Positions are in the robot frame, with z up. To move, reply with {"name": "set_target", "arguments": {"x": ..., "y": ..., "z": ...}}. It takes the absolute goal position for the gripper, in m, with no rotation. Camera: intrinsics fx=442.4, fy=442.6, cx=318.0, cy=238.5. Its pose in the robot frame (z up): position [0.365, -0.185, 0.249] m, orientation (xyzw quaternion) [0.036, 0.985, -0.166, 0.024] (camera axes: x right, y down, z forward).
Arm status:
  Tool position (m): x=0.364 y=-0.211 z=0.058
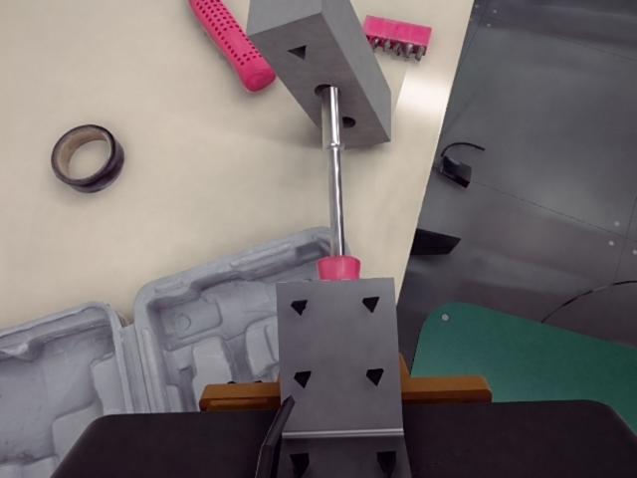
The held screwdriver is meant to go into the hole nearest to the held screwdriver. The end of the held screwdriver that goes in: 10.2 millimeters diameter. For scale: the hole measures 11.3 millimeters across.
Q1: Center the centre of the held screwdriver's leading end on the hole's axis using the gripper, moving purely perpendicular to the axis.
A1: {"name": "set_target", "arguments": {"x": 0.367, "y": -0.211, "z": 0.056}}

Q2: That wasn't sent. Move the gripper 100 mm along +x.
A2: {"name": "set_target", "arguments": {"x": 0.464, "y": -0.211, "z": 0.058}}
